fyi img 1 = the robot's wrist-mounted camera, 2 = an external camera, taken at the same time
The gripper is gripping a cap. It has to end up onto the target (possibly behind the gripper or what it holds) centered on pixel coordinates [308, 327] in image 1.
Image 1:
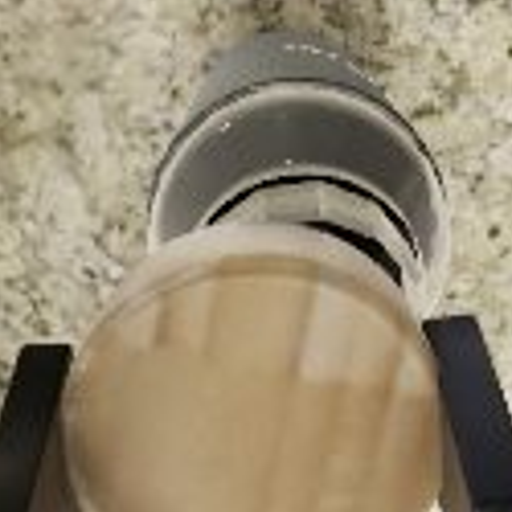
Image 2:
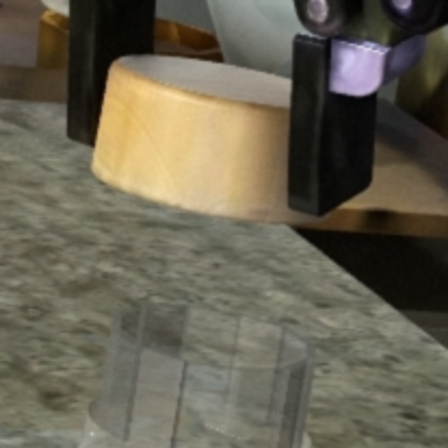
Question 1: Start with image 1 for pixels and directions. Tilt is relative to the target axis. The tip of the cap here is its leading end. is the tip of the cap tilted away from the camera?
yes
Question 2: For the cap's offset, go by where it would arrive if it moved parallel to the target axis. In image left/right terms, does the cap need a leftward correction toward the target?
No
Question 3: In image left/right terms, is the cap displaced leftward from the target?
Yes
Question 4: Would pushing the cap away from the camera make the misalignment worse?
No
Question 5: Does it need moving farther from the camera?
Yes.
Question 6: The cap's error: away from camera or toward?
Toward the camera.
